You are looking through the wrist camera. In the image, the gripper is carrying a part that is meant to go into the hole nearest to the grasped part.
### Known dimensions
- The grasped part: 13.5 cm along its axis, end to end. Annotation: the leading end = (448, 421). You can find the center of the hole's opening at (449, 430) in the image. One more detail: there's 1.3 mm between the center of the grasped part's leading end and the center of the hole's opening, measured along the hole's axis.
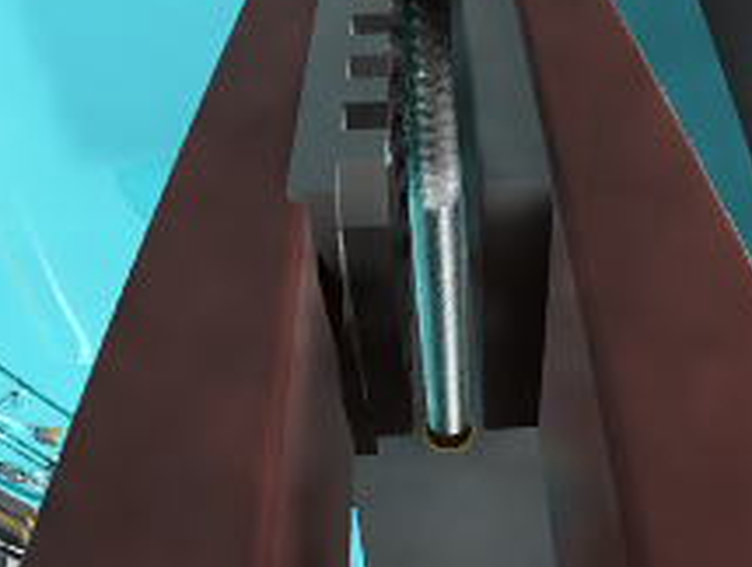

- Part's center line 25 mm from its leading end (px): (442, 315)
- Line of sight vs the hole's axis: 25°
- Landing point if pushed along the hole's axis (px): (448, 425)
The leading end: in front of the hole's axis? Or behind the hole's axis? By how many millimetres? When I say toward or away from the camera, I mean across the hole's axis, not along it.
0.8 mm behind
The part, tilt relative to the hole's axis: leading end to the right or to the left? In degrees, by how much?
1° right
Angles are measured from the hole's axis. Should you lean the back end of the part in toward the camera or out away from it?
toward
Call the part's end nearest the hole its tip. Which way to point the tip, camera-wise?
Away from the camera.
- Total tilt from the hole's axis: 4°
